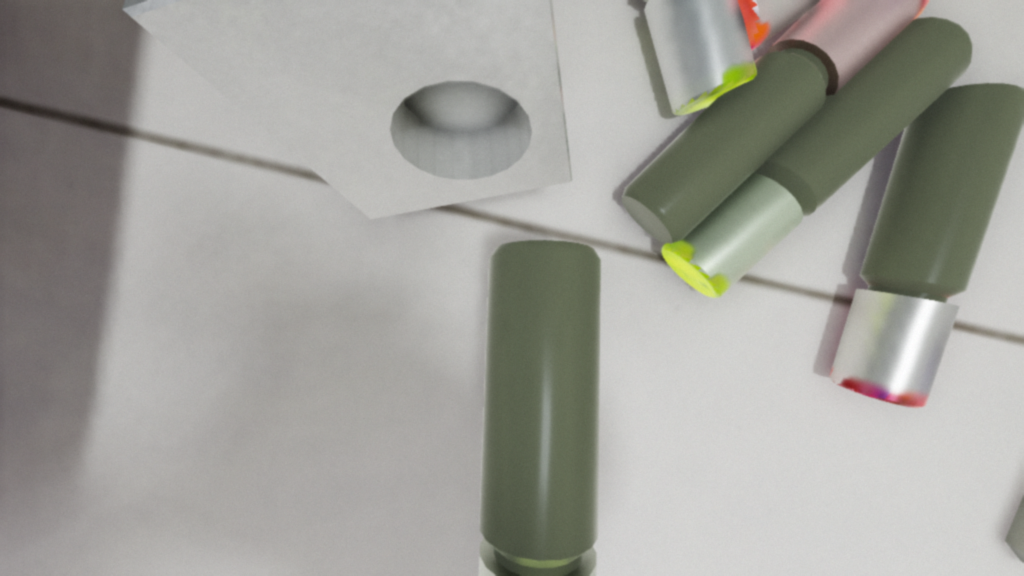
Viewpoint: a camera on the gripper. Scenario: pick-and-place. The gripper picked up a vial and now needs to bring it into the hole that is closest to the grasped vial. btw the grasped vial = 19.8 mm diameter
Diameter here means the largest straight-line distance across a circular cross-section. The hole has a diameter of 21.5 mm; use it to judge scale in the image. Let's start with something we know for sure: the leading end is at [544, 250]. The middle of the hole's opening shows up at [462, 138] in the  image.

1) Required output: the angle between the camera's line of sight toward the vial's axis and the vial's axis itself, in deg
79
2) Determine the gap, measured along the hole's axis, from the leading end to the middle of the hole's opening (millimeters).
13.9
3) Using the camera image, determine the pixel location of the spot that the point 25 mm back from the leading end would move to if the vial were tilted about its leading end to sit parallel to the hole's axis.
[560, 394]
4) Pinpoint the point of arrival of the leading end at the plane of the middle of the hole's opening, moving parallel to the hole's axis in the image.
[537, 184]
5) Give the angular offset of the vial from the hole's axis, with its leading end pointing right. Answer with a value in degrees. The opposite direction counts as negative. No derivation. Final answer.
6
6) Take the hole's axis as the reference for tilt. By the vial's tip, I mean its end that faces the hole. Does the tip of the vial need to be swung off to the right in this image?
No.
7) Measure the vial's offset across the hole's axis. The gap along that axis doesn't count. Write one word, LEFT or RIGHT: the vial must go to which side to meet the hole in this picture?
LEFT
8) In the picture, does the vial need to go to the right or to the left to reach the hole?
It needs to go to the left.
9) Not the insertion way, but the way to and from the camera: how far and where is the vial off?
14.1 mm too far from the camera
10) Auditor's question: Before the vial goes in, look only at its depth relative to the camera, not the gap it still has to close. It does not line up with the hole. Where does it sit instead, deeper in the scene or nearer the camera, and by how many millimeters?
Deeper in the scene, 14.1 mm
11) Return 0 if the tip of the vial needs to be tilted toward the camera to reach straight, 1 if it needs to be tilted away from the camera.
1
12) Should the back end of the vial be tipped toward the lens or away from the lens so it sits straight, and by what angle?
Toward the lens, 14°
